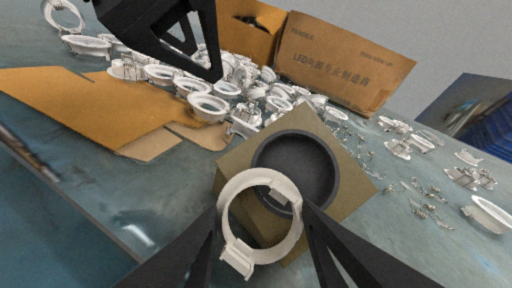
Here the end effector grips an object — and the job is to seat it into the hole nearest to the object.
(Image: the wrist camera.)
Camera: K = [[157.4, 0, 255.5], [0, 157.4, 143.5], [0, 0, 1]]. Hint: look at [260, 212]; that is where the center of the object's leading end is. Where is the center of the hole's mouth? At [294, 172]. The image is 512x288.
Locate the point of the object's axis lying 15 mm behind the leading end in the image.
[260, 220]

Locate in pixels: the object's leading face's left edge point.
[215, 212]

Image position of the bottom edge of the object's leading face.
[260, 260]

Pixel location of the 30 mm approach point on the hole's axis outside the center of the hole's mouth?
[307, 170]

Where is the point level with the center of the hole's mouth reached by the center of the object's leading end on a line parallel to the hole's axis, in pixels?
[259, 210]

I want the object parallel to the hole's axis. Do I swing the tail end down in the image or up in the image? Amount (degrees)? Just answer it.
4° up

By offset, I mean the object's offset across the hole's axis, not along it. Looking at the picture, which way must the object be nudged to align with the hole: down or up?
Up

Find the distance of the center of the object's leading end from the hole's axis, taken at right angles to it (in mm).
39.3
